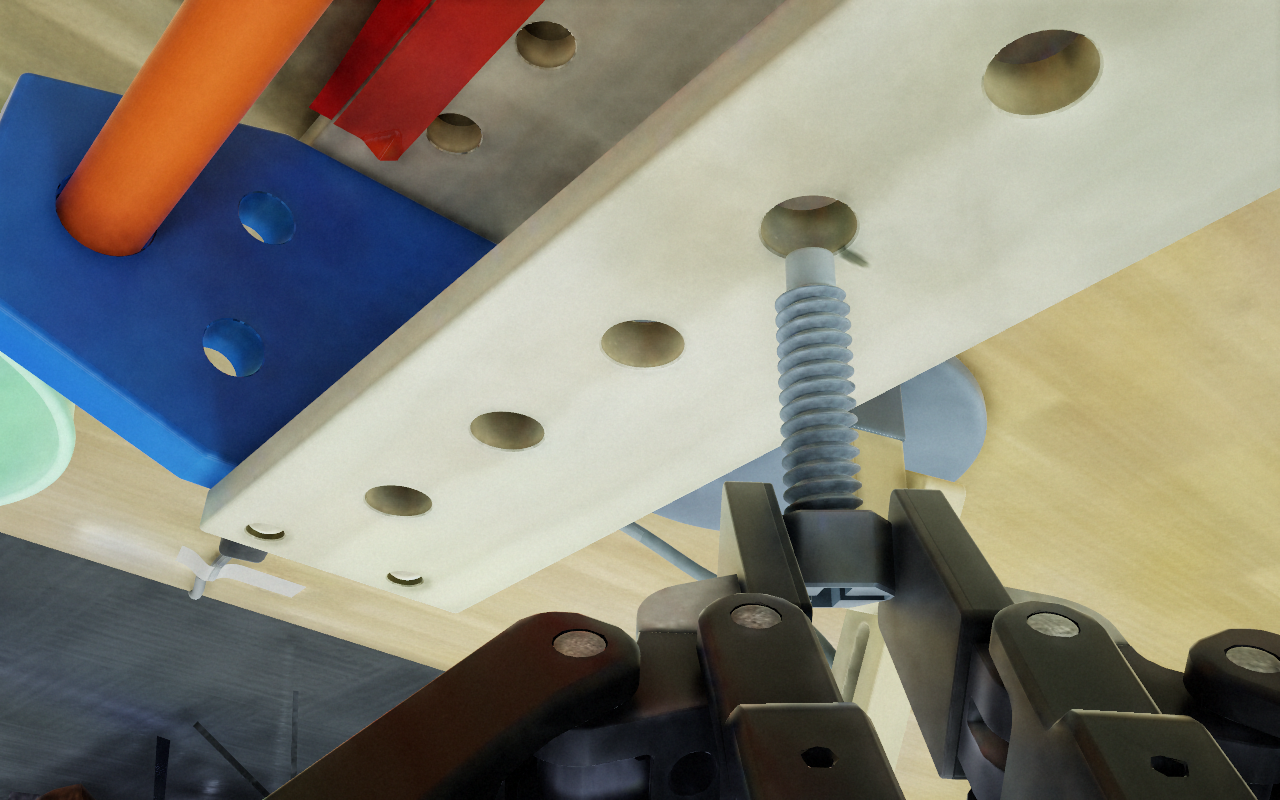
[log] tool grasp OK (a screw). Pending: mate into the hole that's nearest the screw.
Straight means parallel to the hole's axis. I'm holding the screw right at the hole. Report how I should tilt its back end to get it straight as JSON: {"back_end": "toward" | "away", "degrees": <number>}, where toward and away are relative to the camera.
{"back_end": "toward", "degrees": 14}
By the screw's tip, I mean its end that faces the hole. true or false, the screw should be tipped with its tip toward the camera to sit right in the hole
false
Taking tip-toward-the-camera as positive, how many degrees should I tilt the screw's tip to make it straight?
-14 degrees
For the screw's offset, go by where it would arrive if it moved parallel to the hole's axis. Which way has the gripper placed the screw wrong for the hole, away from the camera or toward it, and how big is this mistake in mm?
Away from the camera, 2 mm.
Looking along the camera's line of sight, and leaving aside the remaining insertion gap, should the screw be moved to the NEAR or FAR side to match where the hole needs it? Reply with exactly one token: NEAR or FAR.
NEAR
